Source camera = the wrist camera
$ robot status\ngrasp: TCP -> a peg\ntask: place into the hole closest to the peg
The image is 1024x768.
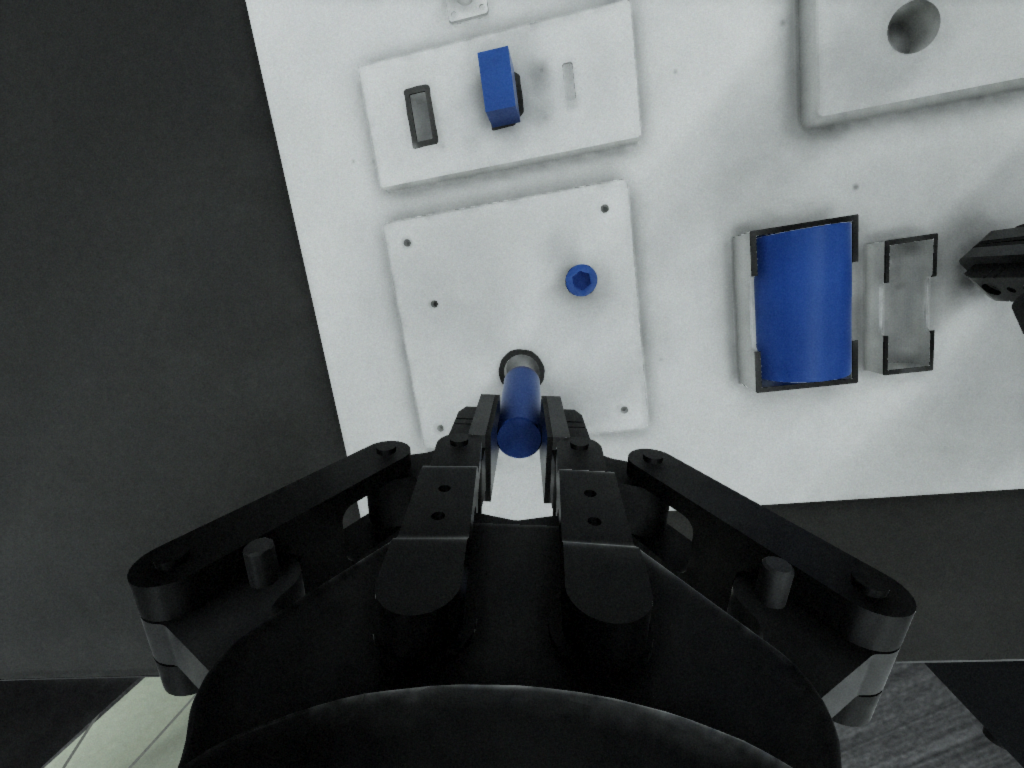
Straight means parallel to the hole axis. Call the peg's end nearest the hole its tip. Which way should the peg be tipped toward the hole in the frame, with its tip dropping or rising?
dropping
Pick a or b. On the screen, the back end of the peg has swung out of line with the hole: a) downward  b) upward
a
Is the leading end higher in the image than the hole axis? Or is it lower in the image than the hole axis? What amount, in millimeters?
Lower, 2.4 mm
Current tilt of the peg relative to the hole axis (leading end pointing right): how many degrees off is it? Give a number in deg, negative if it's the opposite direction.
-5
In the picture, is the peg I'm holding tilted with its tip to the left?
Yes
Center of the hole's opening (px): [521, 372]
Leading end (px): [521, 382]
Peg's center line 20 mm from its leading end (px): [520, 401]
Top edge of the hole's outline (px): [521, 354]
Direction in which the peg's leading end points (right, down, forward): [0.04, -0.38, 0.92]
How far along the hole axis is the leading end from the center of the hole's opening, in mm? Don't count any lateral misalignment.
Unclear from nearly end-on: roughly 0 to 16 mm. A side view would settle it.
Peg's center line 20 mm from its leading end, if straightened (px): [516, 392]
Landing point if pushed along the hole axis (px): [524, 377]
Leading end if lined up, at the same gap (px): [518, 377]
